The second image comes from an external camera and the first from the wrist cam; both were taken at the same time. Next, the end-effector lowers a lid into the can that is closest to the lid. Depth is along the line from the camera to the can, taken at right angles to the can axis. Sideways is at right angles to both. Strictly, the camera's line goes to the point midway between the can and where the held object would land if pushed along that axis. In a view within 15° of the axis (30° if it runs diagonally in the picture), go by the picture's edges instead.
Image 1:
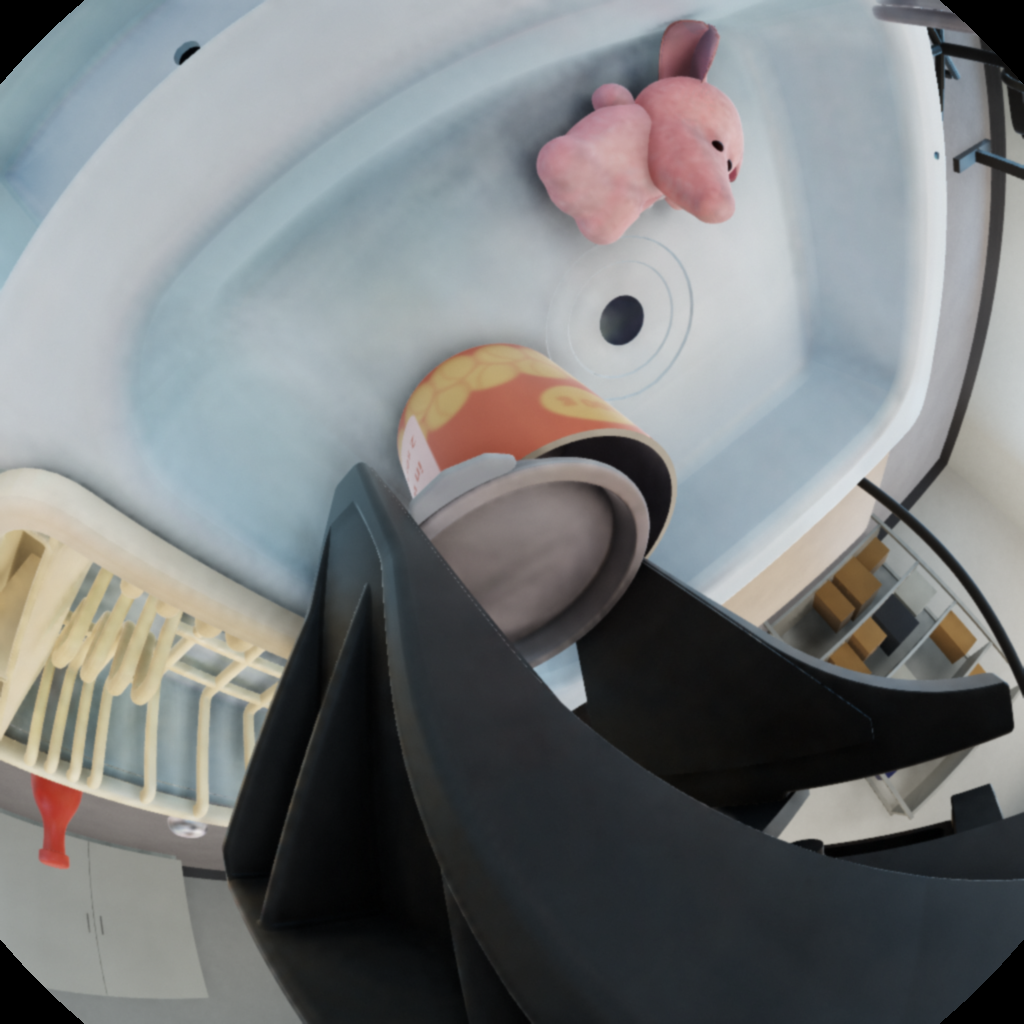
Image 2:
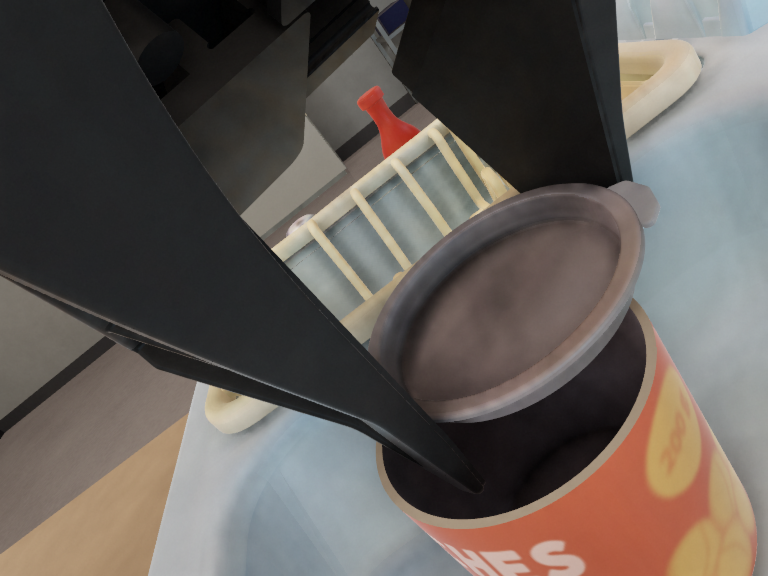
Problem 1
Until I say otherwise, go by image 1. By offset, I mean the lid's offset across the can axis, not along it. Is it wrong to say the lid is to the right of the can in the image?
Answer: Yes
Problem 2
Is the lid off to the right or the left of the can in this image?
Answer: The left
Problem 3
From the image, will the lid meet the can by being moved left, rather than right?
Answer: No
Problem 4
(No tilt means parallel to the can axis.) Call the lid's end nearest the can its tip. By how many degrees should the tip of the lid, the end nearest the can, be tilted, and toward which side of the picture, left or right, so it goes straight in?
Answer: 3° to the right
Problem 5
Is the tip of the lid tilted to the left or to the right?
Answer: The tip is tilted to the left.
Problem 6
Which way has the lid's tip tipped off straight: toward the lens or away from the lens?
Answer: Toward the lens, by 2°.
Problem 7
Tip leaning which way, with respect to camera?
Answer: Toward the camera.
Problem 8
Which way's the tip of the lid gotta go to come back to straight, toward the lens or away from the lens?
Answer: Away
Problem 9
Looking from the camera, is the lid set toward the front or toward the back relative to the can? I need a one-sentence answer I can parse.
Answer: It is set toward the front.
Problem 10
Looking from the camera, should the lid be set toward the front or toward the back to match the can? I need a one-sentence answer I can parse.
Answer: It should be set toward the back.
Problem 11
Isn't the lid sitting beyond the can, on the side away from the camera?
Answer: No
